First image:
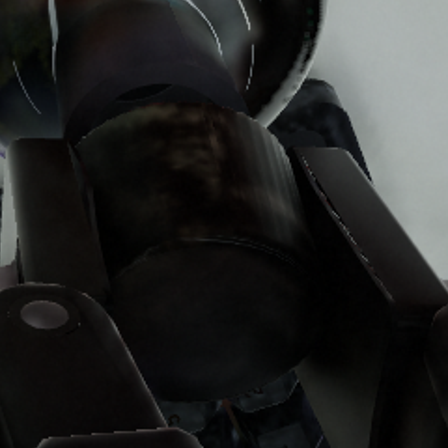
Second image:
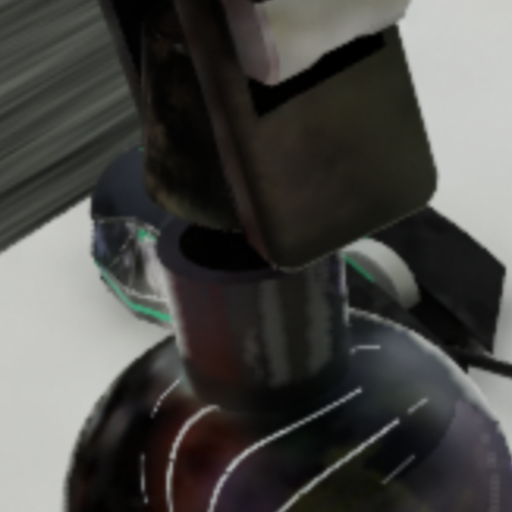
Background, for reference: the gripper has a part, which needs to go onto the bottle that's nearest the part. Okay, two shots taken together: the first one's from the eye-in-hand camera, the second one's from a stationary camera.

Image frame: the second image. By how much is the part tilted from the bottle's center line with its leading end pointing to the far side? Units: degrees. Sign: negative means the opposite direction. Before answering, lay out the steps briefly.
If it were straight, the part would be seen about 63° from end-on
It's seen about 66° from end-on
Its tail end leans 66 - 63 = 3° to the far side, so its leading end points to the near side
So: -3

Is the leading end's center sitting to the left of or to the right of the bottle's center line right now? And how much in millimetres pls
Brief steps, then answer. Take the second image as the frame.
Leading end at [257, 185], bottle at [248, 235]
Gap along the axis ≈ 5.5 mm
Pushed straight on, it lands at [263, 226]
Its miss has a component of 15.9 px right
Scale that way ≈ 8.46 px/mm
Offset = 15.9 / 8.46 = 1.9 mm
So: Right, 1.9 mm

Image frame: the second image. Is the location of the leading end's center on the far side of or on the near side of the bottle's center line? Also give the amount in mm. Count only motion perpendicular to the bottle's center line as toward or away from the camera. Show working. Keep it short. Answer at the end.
The second image: leading end at [257, 185], bottle at [248, 235]
The first image: leading end at [171, 189], bottle at [157, 144]
Let g be the gap along the axis, d the offset away from the second image's camera, and s the offset to the right in the second image
s ≈ 1.9 mm
In the second image it looks 5.7 mm out along the axis: 0.88 g + 0.48 d = 5.7
In the first image it looks 0.2 mm across the axis (right is positive): 0.78 d - 0.63 s = 0.2
Solving: g = 5.5 mm, d = 1.8 mm
So: Far side, 1.8 mm

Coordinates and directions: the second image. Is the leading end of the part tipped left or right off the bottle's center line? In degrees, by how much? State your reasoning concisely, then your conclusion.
Leading end at [257, 185]
10 mm back along its center line: [258, 106]
If it were straight, that would be at [246, 109]
The difference has a component of 12.5 px right
At about 8.7 px/mm, that's 12.5 / 8.7 = 1.4 mm
Its tail end leans asin(1.4 / 10) = 8° that way, so its leading end points left
So: Left, 8 degrees
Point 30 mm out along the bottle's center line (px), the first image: [203, 313]
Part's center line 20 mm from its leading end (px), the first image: [199, 325]
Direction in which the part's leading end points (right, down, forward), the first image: [-0.01, -0.59, 0.80]
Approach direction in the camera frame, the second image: [0.09, 0.88, 0.47]
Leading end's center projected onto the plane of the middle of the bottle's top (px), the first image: [164, 161]

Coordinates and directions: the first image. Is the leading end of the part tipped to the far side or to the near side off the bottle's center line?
Near side

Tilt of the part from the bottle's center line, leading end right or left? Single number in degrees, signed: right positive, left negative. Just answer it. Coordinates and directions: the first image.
2

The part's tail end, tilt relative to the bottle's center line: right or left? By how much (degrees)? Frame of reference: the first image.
Left, 2 degrees
